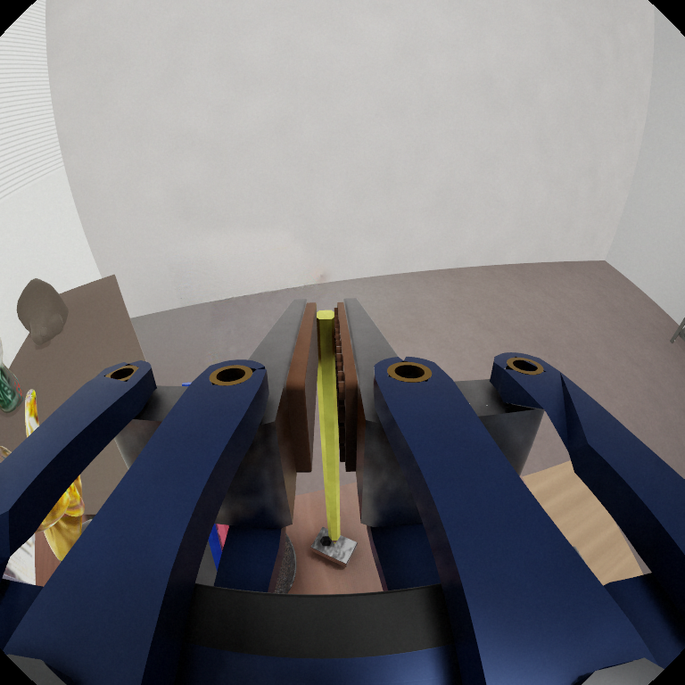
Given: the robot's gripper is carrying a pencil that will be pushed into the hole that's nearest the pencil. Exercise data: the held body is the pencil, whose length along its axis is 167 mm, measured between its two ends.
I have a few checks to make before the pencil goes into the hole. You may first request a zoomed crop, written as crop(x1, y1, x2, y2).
crop(280, 480, 380, 580)
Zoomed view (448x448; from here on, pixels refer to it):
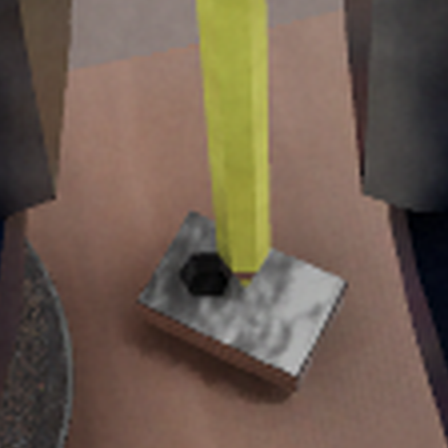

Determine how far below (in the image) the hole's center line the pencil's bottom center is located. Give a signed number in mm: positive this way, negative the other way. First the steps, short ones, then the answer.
Bottom at [245, 282], hole at [205, 275]
Gap along the axis ≈ 4.6 mm
Pushed straight in, it lands at [246, 288]
Its miss has a component of 12.6 px toward the bottom of the picture
Scale that way ≈ 5.98 px/mm
Offset = 12.6 / 5.98 = 2.1 mm
Answer: 2.1

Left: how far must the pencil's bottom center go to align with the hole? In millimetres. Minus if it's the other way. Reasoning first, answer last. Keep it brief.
Bottom at [245, 282], hole at [205, 275]
Gap along the axis ≈ 4.6 mm
Pushed straight in, it lands at [246, 288]
Its miss has a component of 40.6 px right
Scale that way ≈ 6.51 px/mm
Offset = 40.6 / 6.51 = 6.2 mm
Answer: 6.2

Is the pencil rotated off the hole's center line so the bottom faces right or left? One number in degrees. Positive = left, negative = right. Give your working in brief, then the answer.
Bottom at [245, 282]
50 mm back along its center line: [237, 130]
If it were straight, that would be at [236, 206]
The difference has a component of 0.1 px left
At about 8.24 px/mm, that's 0.1 / 8.24 = 0.0 mm
Its top leans asin(0.0 / 50) = 0° that way
Answer: 0

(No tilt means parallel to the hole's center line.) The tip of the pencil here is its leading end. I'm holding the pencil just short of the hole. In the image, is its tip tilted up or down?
Down

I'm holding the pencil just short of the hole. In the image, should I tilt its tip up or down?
Up
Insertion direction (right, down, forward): [0.00, 0.74, 0.68]
